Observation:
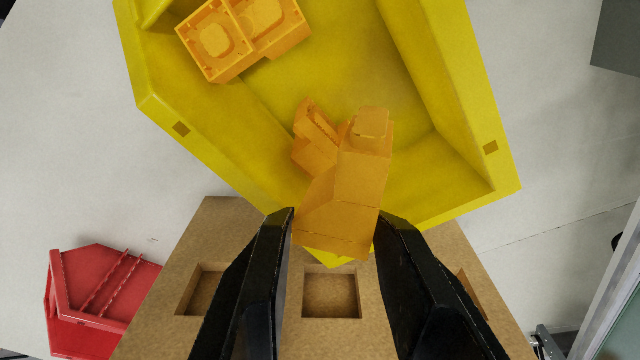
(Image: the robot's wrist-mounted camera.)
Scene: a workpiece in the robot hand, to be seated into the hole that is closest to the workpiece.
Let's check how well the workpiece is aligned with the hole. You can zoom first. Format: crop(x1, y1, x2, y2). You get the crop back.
crop(120, 10, 470, 360)
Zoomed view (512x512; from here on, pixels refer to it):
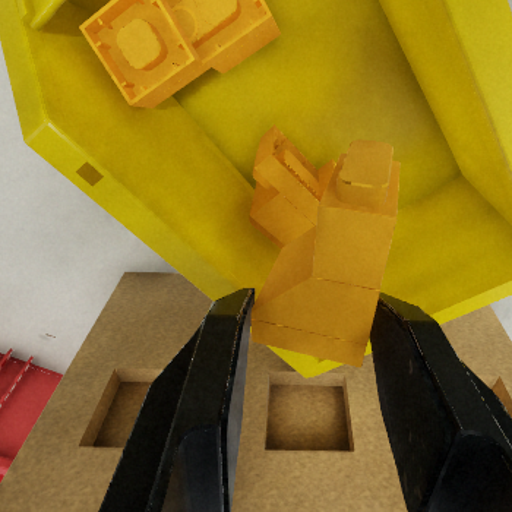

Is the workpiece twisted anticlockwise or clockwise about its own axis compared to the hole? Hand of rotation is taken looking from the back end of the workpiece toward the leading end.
Clockwise

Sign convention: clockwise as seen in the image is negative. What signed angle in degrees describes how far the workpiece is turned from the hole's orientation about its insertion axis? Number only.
-14

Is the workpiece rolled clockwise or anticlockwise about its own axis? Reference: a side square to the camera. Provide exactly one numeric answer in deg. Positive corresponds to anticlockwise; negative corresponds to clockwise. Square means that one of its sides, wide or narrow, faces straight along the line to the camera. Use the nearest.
-8

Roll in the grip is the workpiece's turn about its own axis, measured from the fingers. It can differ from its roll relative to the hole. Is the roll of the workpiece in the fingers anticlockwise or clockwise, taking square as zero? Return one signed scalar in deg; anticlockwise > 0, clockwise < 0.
-16

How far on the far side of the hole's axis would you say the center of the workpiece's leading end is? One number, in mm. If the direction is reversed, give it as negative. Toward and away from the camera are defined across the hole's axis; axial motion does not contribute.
-9.8

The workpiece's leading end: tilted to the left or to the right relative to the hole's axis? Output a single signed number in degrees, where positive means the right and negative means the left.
-1

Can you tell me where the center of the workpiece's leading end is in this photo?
[316, 314]

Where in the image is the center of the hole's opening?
[307, 407]

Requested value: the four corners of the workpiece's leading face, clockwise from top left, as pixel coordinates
[282, 274], [371, 292], [361, 368], [251, 341]

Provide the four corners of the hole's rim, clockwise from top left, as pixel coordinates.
[268, 370], [345, 372], [354, 451], [263, 449]

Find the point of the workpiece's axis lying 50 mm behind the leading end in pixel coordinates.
[333, 156]

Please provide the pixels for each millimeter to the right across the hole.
2.3

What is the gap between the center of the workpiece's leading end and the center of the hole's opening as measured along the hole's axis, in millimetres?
69.2 mm

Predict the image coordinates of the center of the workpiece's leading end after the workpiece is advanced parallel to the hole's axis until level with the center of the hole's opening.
[307, 429]

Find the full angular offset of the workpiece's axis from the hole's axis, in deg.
1 deg
